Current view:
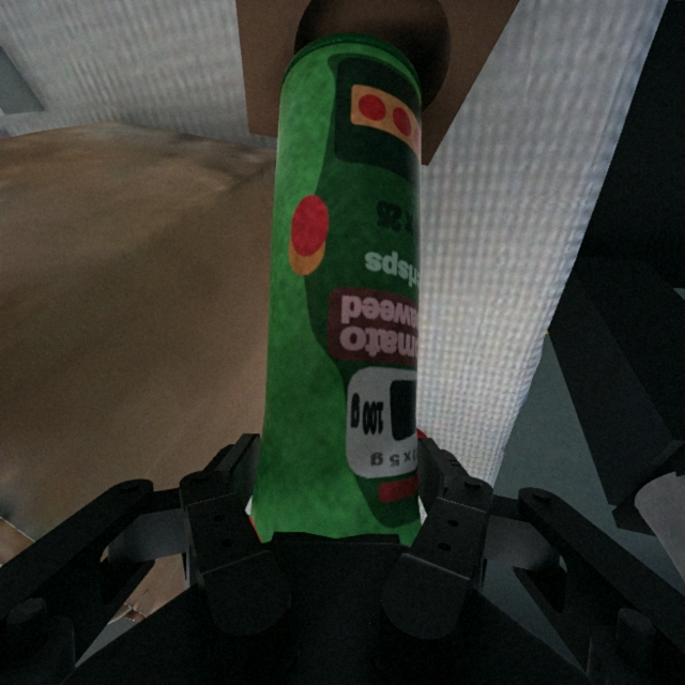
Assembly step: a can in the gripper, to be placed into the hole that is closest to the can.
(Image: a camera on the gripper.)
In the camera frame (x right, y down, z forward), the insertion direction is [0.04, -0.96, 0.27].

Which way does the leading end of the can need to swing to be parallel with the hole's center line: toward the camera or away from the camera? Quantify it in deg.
Away, 7.9 degrees

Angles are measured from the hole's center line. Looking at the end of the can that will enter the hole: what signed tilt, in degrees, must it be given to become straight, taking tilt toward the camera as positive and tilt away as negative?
-7.9°

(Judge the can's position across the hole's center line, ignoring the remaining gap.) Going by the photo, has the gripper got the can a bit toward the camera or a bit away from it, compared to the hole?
A bit away from the camera, 12 mm.

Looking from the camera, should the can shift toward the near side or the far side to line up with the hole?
Near side

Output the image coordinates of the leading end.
(350, 103)

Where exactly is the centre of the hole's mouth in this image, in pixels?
(371, 68)

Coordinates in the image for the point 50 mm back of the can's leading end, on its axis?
(347, 198)

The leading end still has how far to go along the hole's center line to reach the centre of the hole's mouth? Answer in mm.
6 mm

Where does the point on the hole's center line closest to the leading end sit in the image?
(370, 77)
